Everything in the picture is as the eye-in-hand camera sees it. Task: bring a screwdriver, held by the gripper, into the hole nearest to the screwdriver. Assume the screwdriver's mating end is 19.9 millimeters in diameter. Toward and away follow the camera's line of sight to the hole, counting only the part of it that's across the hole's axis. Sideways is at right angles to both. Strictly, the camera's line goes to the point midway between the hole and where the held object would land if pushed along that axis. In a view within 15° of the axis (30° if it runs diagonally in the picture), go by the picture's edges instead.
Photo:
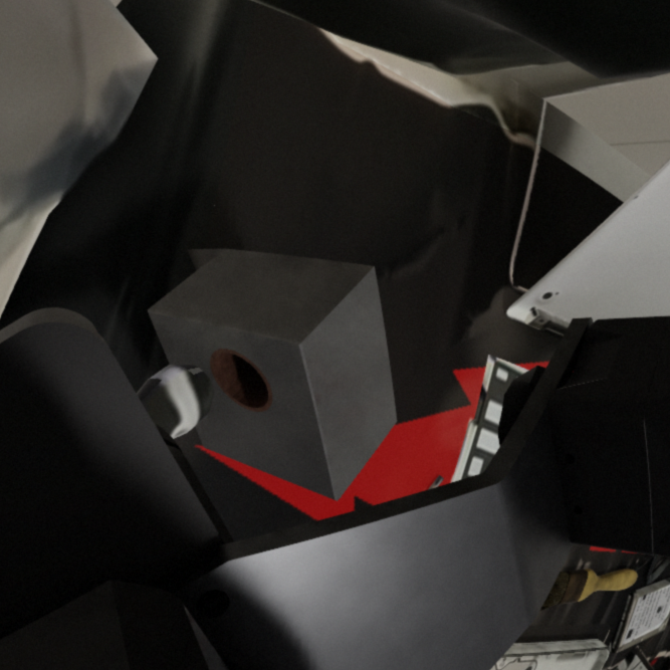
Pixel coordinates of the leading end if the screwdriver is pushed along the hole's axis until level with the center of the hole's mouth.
[221, 360]
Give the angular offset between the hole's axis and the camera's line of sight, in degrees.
58 deg
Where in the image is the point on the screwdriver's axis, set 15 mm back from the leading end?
[164, 408]
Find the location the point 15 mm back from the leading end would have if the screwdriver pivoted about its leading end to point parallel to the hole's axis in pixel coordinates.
[165, 413]
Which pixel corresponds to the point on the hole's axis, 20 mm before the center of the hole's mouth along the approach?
[201, 419]
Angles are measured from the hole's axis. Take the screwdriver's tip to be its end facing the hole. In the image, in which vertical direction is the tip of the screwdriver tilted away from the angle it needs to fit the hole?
Down
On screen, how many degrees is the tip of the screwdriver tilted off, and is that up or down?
4°, down
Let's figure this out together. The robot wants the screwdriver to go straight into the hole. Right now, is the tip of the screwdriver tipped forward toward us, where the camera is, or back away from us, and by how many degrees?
Back away from us, 6 degrees.
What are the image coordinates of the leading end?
[197, 383]
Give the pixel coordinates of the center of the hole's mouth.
[240, 381]
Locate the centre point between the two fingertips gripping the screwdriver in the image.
[54, 493]
